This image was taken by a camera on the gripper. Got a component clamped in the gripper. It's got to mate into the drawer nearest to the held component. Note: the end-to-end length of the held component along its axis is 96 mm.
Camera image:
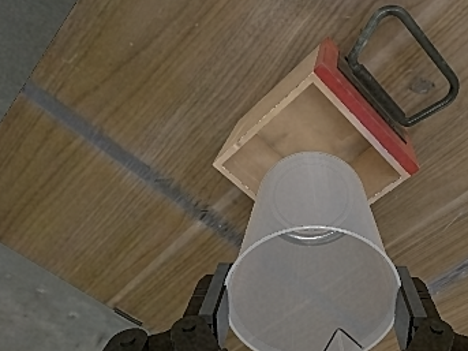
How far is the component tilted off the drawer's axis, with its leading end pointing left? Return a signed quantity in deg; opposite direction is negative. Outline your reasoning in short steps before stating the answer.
Leading end at (311, 196)
50 mm back along its center line: (312, 240)
If it were straight, that would be at (304, 249)
The difference has a component of 6.7 px right
At about 1.88 px/mm, that's 6.7 / 1.88 = 3.6 mm
Its back end leans asin(3.6 / 50) = 4° that way, so its leading end points left
So: 4
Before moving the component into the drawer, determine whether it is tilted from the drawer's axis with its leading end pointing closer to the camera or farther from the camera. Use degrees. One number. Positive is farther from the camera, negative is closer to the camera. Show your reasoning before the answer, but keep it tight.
Leading end at (311, 196)
50 mm back along its center line: (312, 240)
If it were straight, that would be at (304, 249)
The difference has a component of 8.6 px closer to the camera
At about 1.45 px/mm, that's 8.6 / 1.45 = 5.9 mm
Its back end leans asin(5.9 / 50) = 7° that way, so its leading end points farther from the camera
So: 7
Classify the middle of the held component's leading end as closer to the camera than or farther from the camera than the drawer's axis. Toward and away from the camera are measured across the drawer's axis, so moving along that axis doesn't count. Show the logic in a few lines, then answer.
Leading end at (311, 196), drawer at (311, 170)
Gap along the axis ≈ 59.7 mm
Pushed straight in, it lands at (317, 153)
Its miss has a component of 17.6 px closer to the camera
Scale that way ≈ 1.11 px/mm
Offset = 17.6 / 1.11 = 15.9 mm
So: Closer
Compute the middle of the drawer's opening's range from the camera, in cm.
31.4 cm
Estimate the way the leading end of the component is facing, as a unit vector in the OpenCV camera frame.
[-0.05, -0.40, 0.91]
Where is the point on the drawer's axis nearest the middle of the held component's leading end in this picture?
(304, 215)
